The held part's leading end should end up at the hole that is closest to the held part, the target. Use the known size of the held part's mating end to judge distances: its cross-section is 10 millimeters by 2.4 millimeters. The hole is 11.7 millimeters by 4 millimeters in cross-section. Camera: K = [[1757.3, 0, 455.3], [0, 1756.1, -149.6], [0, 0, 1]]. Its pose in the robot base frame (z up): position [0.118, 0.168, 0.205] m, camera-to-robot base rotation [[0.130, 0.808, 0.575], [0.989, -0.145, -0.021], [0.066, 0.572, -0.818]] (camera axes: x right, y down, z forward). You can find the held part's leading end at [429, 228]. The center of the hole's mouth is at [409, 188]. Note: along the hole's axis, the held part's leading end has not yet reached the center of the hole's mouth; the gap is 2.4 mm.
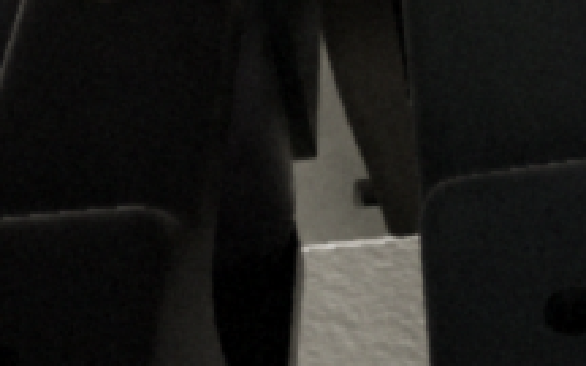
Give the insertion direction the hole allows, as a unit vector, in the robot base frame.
[1.00, 0.00, 0.00]
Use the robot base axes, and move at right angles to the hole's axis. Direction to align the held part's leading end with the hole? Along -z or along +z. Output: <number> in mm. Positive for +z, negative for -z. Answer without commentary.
-8.0
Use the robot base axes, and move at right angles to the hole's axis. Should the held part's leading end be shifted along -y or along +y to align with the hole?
-y
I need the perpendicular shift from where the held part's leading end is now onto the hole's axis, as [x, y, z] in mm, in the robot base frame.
[0.0, -2.0, -8.0]
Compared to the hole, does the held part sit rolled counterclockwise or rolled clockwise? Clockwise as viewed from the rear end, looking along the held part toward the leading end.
counterclockwise
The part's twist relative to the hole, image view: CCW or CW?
CCW
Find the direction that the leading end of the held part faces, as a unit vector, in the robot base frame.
[0.99, 0.00, -0.14]
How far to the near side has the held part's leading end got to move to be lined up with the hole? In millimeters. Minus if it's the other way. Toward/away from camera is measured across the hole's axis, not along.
-8.2
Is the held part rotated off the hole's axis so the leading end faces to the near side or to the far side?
far side
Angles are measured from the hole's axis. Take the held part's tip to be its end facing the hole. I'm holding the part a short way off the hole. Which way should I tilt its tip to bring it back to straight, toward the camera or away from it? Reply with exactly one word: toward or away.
toward
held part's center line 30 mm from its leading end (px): [384, 29]
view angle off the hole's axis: 44.5°
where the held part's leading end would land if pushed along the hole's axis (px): [432, 245]
